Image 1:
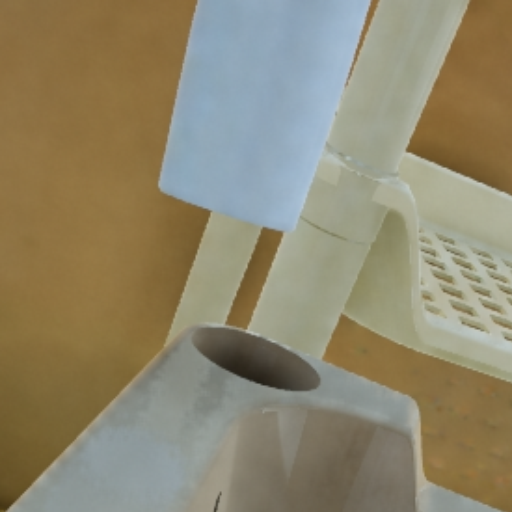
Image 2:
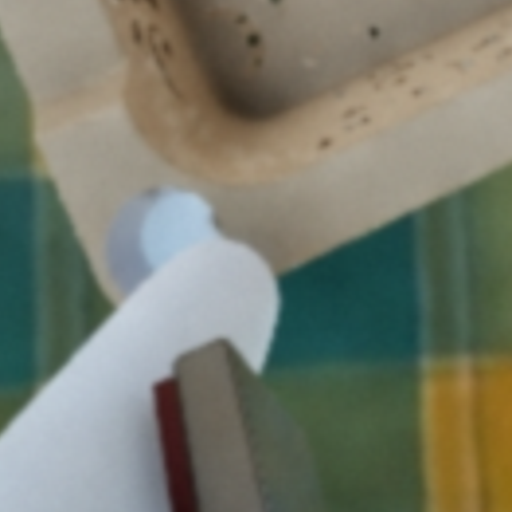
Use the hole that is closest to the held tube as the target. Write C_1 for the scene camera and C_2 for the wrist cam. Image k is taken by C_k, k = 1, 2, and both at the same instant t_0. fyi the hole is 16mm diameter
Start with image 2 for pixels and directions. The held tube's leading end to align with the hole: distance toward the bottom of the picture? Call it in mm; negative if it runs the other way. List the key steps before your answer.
Leading end at [219, 298], hole at [165, 247]
Gap along the axis ≈ 16.8 mm
Pushed straight in, it lands at [227, 289]
Its miss has a component of 41.2 px toward the bottom of the picture
Scale that way ≈ 7.55 px/mm
Offset = 41.2 / 7.55 = 5.5 mm
Answer: -5.5

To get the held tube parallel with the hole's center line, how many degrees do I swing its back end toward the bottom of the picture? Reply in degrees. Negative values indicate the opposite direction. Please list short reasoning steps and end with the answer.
Leading end at [219, 298]
50 mm back along its center line: [134, 426]
If it were straight, that would be at [187, 340]
The difference has a component of 87.4 px toward the bottom of the picture
At about 10.94 px/mm, that's 87.4 / 10.94 = 8.0 mm
Its back end leans asin(8.0 / 50) = 9° that way, so its leading end points toward the top of the picture
Answer: -9

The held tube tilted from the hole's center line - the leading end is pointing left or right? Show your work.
Leading end at [219, 298]
50 mm back along its center line: [134, 426]
If it were straight, that would be at [187, 340]
The difference has a component of 53.4 px left
At about 10.51 px/mm, that's 53.4 / 10.51 = 5.1 mm
Its back end leans asin(5.1 / 50) = 6° that way, so its leading end points right
Answer: right
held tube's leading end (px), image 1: [227, 211]
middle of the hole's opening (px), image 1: [257, 359]
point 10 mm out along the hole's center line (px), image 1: [286, 286]
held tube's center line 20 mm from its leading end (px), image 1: [276, 32]
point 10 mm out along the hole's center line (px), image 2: [157, 251]
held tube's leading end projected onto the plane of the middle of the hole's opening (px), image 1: [178, 343]
